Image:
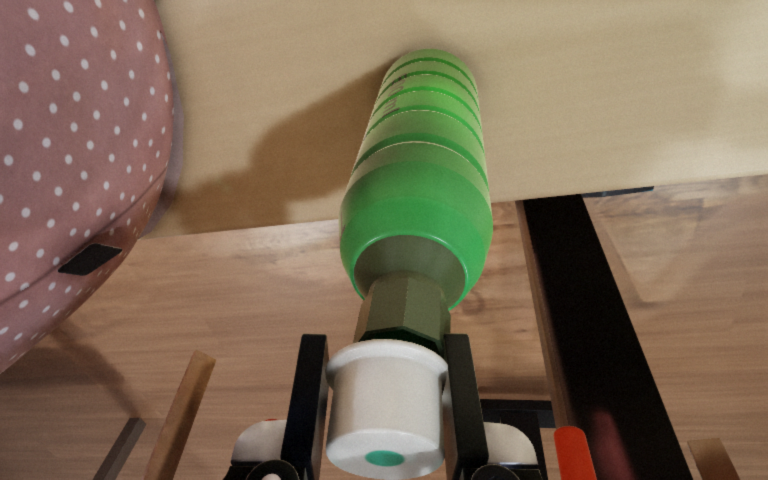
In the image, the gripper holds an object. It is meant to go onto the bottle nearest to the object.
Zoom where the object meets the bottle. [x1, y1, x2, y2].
[280, 280, 480, 480]
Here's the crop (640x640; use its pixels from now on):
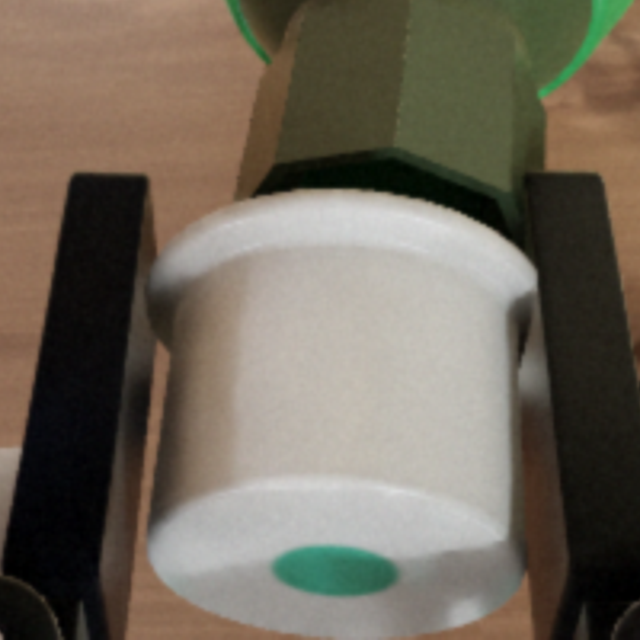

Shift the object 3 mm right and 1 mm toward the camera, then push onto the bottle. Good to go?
No. Tilt the object's tail end 4° left and 5° toward the camera, pivoting on its leading end. Then make that move, and slide it straight on.

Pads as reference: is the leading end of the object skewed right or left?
right

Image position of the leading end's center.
[346, 301]

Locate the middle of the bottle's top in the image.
[385, 250]

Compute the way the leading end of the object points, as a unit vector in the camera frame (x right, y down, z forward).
[0.05, -0.69, 0.72]

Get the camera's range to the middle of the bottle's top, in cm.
14.0 cm

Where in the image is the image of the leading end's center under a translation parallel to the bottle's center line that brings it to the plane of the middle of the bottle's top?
[353, 250]

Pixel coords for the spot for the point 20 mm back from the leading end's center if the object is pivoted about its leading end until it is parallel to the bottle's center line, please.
[317, 515]
